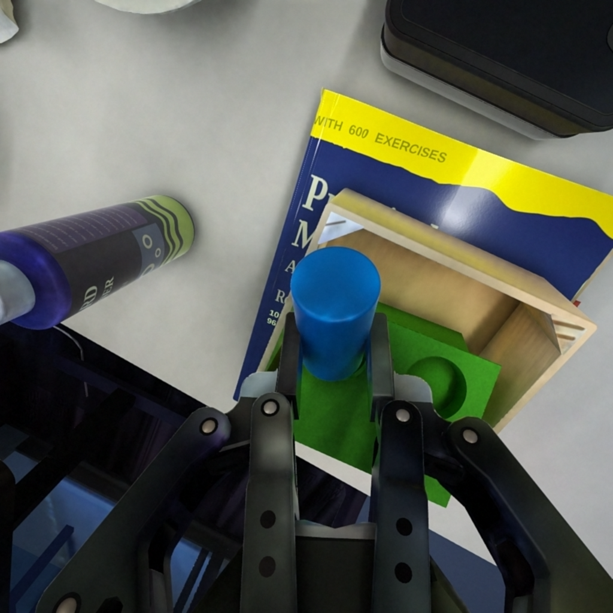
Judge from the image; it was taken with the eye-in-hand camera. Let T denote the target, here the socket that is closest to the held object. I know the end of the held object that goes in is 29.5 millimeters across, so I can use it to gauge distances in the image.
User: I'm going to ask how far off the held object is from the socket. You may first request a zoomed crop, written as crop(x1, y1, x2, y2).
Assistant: crop(190, 230, 430, 470)
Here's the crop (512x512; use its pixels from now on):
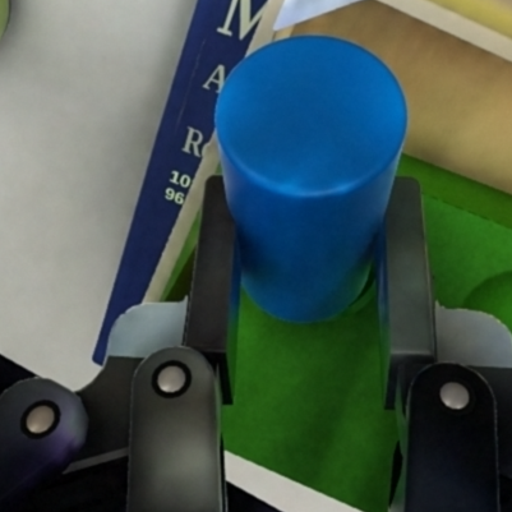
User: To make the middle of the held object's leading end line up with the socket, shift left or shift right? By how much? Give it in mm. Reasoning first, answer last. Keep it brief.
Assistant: Leading end at (302, 258), socket at (321, 254)
Gap along the axis ≈ 6.8 mm
Pushed straight in, it lands at (303, 256)
Its miss has a component of 18.0 px left
Scale that way ≈ 4.41 px/mm
Offset = 18.0 / 4.41 = 4.1 mm
Answer: 4.1 mm right
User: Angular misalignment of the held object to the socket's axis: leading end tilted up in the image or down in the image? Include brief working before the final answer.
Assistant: Leading end at (302, 258)
50 mm back along its center line: (307, 139)
If it were straight, that would be at (301, 280)
The difference has a component of 141.1 px up in the image
At about 6.37 px/mm, that's 141.1 / 6.37 = 22.2 mm
Its tail end leans asin(22.2 / 50) = 26° that way, so its leading end points down in the image
Answer: Down
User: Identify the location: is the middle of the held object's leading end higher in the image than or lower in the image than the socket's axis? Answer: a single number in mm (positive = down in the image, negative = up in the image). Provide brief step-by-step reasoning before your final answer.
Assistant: Leading end at (302, 258), socket at (321, 254)
Gap along the axis ≈ 6.8 mm
Pushed straight in, it lands at (303, 256)
Its miss has a component of 2.0 px down in the image
Scale that way ≈ 4.42 px/mm
Offset = 2.0 / 4.42 = 0.5 mm
Answer: +0.5
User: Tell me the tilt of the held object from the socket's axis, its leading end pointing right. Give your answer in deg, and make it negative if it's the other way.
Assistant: -1
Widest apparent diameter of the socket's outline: 134 px
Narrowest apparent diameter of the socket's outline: 131 px
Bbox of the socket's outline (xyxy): [256, 188, 387, 321]
